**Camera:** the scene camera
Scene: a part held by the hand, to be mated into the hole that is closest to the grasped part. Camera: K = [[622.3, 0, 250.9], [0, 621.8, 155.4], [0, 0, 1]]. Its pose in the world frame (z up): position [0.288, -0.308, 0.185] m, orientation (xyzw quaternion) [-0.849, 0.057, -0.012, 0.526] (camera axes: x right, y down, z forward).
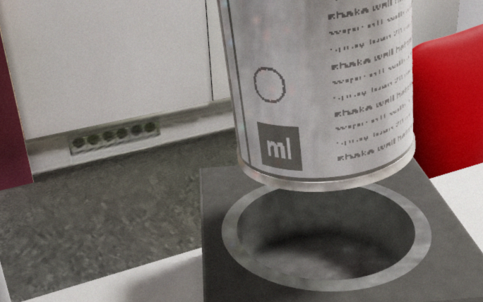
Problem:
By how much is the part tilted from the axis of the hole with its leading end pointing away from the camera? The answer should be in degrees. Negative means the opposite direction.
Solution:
0

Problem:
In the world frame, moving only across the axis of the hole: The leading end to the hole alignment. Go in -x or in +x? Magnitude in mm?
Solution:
0 mm

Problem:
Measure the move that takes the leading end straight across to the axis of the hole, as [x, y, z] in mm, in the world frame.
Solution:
[0.2, -0.8, 0.0]

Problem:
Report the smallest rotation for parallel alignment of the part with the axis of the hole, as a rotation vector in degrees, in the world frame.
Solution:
[1, 4, 0]

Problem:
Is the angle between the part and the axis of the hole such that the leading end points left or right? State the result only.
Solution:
right

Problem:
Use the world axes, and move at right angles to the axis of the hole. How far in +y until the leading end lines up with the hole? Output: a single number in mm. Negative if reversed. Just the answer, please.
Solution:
-1

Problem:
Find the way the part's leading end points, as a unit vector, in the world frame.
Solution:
[0.08, -0.02, -1.00]
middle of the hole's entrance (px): (324, 225)
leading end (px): (324, 148)
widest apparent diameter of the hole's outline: 178 px
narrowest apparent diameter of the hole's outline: 97 px
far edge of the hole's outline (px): (325, 182)
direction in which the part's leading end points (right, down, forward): [0.12, 0.89, 0.43]

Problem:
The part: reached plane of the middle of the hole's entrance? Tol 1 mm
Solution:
no
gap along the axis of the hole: 33 mm
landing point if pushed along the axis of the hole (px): (323, 224)
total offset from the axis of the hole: 1 mm
